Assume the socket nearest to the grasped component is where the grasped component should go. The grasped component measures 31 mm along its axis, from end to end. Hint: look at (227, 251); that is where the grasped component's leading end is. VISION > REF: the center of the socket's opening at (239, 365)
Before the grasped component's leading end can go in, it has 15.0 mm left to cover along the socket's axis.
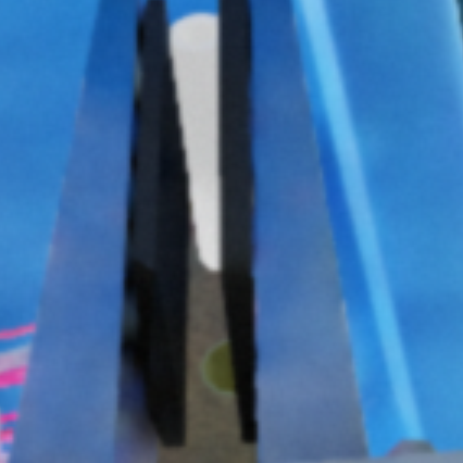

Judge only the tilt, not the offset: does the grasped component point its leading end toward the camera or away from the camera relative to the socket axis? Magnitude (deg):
Away, 1°

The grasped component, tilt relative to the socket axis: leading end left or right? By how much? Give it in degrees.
Right, 1°

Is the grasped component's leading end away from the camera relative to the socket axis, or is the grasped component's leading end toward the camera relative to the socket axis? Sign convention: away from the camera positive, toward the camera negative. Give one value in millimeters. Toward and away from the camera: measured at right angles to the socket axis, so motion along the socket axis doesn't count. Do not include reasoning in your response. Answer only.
3

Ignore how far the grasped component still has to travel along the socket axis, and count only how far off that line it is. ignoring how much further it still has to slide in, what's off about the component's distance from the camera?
it's too far

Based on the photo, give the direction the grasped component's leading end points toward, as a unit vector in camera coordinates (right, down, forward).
[0.07, 0.82, 0.56]

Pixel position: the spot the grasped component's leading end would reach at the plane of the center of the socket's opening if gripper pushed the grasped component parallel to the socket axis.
(237, 345)

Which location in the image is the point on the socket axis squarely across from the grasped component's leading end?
(228, 270)
